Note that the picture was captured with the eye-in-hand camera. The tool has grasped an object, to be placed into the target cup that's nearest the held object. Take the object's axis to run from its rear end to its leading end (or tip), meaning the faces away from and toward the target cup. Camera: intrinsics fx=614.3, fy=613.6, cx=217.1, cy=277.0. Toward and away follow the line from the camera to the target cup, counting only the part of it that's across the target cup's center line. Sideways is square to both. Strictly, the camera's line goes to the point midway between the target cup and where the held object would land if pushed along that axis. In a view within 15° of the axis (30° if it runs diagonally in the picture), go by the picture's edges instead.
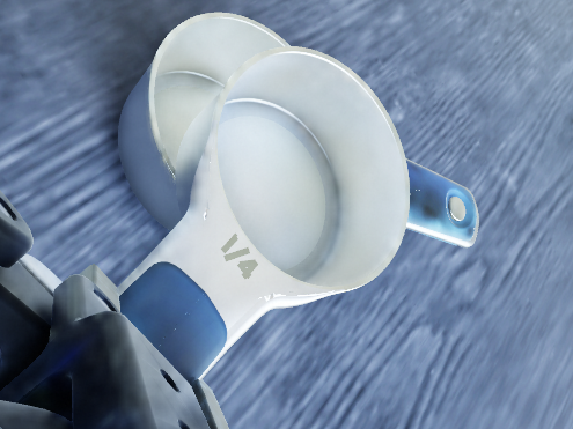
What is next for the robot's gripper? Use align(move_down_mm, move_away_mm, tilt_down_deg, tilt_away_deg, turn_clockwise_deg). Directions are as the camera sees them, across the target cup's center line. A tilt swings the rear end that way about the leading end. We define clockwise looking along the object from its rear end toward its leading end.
align(-18.4, 11.3, 0, 4, 0)
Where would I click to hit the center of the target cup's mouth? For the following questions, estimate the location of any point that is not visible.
(253, 123)
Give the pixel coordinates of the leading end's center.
(262, 194)
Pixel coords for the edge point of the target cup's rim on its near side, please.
(171, 162)
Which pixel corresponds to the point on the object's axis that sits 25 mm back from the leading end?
(321, 167)
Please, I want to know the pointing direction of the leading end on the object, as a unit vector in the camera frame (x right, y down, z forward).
[-0.51, 0.14, 0.85]
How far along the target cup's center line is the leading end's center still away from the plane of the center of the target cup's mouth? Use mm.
2.4 mm
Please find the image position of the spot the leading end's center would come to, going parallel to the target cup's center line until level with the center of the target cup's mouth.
(256, 196)
